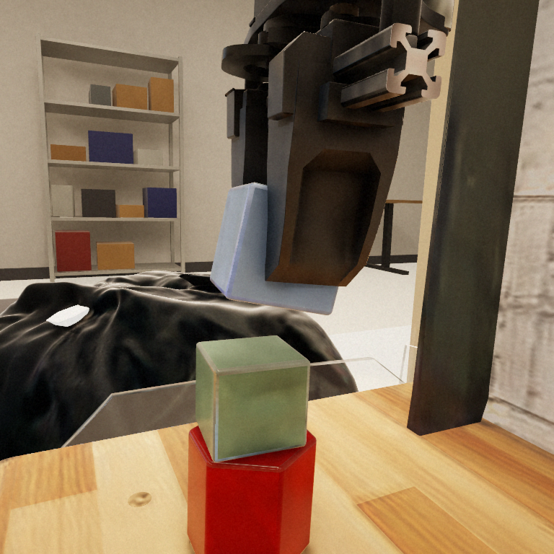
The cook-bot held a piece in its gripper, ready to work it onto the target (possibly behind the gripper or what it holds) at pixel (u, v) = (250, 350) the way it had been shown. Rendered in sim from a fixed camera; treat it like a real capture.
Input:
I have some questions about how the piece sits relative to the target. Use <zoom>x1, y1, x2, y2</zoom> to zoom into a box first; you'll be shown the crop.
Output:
<zoom>140, 200, 430, 490</zoom>
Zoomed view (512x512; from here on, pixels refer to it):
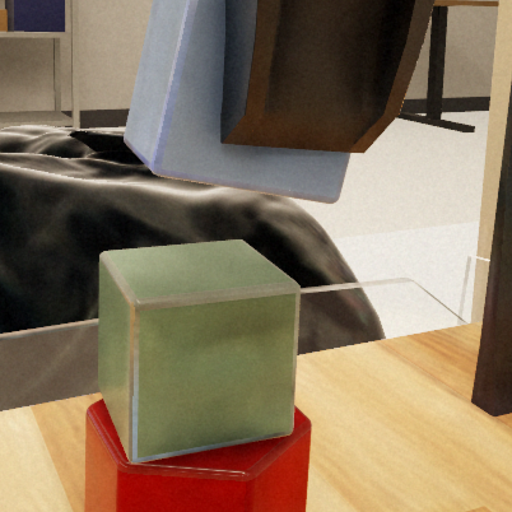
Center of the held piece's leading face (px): [222, 173]
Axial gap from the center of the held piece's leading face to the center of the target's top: 19.7 mm
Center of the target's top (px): [194, 265]
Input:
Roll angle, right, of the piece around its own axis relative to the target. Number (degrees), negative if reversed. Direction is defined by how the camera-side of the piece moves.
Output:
-3
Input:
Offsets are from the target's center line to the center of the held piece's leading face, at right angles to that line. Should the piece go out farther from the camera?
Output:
Yes
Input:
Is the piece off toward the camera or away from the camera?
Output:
toward the camera
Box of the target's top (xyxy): [98, 237, 302, 302]
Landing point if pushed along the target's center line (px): [220, 290]
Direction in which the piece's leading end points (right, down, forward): [-0.21, 0.97, 0.08]
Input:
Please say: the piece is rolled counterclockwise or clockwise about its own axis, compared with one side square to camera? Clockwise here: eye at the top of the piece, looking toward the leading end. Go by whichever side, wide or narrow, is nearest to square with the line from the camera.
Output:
Counterclockwise
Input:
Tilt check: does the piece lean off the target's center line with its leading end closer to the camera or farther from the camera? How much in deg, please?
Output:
4° closer
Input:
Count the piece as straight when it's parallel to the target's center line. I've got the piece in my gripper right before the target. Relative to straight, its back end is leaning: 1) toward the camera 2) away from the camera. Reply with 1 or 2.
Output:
2
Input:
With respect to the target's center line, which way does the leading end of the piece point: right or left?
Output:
Left
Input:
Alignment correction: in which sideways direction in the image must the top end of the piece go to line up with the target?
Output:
Left
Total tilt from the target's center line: 12°
